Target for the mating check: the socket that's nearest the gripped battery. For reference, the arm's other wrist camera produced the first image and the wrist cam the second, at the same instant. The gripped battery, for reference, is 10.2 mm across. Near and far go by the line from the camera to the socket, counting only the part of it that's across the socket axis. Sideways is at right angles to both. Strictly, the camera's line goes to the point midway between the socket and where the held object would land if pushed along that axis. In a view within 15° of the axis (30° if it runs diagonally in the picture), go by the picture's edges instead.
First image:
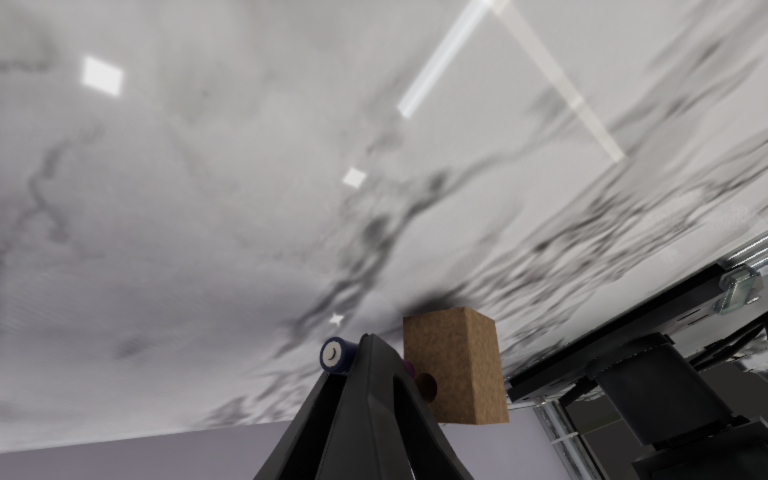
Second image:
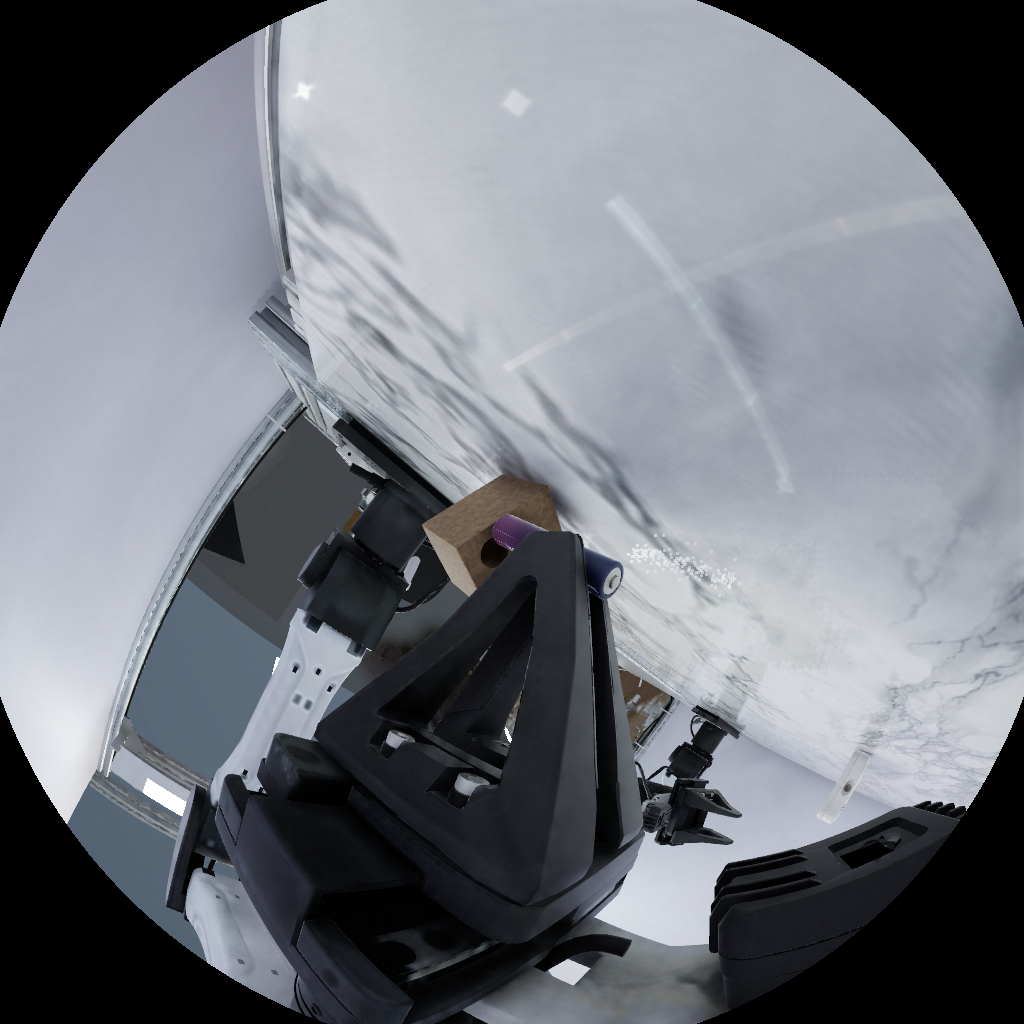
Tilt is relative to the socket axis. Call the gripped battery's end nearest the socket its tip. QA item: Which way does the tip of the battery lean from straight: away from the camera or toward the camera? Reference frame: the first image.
The tip leans 5° away from the camera.
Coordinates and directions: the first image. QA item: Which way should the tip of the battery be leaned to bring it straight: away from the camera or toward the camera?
The tip should be leaned 5° toward the camera.
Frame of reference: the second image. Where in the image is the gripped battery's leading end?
[503, 528]
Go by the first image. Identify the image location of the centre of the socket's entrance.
[424, 388]
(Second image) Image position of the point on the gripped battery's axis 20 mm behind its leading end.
[547, 550]
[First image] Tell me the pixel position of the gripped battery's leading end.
[404, 373]
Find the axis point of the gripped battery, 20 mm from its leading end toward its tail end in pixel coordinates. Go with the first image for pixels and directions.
[375, 365]
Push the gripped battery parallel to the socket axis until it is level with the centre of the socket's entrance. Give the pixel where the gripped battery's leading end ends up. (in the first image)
[408, 374]
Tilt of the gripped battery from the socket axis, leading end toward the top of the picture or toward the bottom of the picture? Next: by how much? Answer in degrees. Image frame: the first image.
4 degrees down
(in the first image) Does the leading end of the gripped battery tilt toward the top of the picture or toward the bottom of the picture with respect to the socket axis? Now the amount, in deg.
4 degrees down
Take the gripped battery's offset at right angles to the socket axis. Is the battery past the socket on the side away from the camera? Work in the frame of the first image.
Yes
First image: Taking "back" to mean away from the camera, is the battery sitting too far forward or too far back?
too far back
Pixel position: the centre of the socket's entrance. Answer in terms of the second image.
[494, 552]
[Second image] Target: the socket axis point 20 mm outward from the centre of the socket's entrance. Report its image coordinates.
[531, 573]
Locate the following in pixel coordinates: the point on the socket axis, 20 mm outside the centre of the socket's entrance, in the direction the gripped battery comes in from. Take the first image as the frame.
[392, 385]
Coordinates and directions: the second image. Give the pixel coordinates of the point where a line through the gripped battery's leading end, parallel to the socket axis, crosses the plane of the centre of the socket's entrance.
[499, 526]
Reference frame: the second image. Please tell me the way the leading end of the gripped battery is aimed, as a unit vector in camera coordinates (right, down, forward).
[-0.63, -0.27, 0.73]
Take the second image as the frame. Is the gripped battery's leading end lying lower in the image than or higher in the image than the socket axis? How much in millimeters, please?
8.2 mm higher
